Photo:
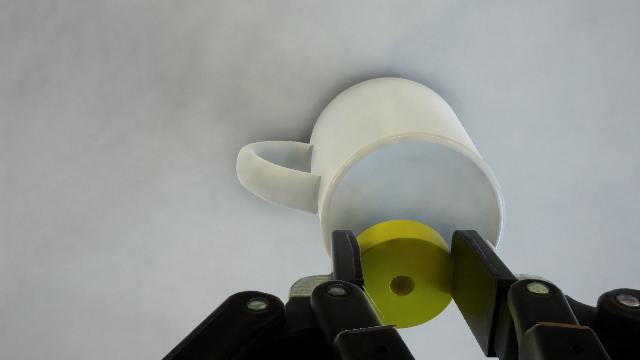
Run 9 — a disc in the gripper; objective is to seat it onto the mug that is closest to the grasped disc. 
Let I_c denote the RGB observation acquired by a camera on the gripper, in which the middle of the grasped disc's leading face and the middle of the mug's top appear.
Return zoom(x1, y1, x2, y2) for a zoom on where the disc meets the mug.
zoom(260, 0, 590, 330)
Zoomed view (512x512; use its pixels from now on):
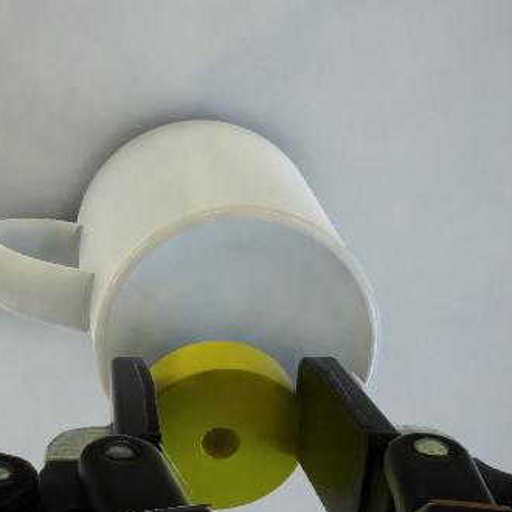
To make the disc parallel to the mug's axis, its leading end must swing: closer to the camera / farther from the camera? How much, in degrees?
11.3 degrees farther
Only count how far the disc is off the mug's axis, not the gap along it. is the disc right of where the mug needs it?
no
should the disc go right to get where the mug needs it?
yes
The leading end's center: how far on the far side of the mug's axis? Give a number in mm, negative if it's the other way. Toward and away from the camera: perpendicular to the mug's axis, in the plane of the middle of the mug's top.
9
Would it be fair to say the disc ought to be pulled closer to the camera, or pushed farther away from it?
pulled
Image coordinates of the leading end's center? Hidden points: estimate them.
(211, 411)
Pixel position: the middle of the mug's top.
(236, 346)
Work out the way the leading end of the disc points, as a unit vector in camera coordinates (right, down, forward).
[-0.03, -0.45, 0.89]
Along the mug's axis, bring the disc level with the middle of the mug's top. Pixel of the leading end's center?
(207, 393)
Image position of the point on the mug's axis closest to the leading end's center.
(243, 362)
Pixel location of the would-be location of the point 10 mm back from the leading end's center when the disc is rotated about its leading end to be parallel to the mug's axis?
(216, 432)
